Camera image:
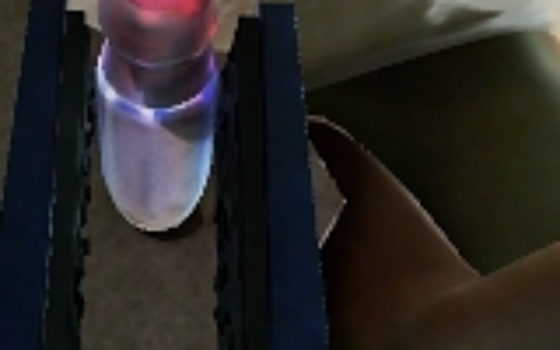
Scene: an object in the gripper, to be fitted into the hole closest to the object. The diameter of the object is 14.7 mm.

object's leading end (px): (155, 191)
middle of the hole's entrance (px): (167, 192)
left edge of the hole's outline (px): (119, 192)
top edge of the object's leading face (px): (156, 151)
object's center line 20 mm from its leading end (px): (156, 132)
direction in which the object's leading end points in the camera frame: [-0.03, 0.58, 0.81]
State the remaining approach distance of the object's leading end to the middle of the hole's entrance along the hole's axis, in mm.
Hard to tell when looking along the axis: about 3 to 21 mm. A look from the side would help.
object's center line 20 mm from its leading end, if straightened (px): (159, 153)
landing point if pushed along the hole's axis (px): (152, 219)
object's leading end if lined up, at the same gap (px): (172, 162)
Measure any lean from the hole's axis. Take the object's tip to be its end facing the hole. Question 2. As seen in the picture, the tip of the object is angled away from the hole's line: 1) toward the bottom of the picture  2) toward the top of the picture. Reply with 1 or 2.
1
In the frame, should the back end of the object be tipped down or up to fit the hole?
down
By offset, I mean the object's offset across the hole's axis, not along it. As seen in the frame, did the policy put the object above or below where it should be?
Below
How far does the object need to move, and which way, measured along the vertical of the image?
4.4 mm toward the top
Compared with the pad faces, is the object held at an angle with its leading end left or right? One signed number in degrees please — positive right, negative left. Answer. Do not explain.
2
